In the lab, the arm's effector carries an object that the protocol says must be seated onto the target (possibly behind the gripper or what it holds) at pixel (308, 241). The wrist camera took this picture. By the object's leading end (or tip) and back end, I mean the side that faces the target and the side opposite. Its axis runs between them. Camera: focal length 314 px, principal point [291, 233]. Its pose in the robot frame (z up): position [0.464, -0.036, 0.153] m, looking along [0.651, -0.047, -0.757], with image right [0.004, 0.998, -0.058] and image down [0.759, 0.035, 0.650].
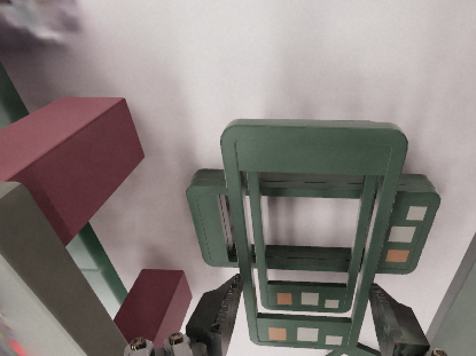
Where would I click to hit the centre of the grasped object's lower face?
[306, 262]
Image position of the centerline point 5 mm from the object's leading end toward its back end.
[306, 268]
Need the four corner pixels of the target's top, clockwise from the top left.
[239, 122], [389, 125], [350, 314], [260, 310]
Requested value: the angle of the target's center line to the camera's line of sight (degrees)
42
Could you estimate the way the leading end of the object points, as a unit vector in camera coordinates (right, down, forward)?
[0.06, -0.64, 0.76]
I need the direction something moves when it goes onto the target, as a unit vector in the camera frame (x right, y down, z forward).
[0.06, -0.65, 0.76]
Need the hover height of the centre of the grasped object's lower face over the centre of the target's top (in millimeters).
35
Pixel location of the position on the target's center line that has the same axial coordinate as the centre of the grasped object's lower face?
[307, 280]
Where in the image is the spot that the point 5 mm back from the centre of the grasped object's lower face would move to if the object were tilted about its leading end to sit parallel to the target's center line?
[306, 268]
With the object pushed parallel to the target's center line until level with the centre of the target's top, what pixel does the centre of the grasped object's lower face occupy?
[307, 224]
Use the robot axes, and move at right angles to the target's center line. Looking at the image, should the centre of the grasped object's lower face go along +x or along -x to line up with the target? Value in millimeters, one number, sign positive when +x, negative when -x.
+15
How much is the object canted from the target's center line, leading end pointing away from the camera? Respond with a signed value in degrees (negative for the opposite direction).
0
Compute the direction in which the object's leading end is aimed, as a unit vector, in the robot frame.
[0.01, 0.00, -1.00]
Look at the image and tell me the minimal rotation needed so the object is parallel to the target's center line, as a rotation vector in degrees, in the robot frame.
[0, 0, 0]
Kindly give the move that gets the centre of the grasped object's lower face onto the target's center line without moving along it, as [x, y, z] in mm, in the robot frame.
[15.3, 1.0, 0.0]
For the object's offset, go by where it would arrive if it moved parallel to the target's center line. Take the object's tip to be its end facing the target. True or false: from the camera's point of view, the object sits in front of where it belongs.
True
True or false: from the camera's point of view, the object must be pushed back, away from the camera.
True
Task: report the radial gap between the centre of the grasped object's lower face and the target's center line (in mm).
15
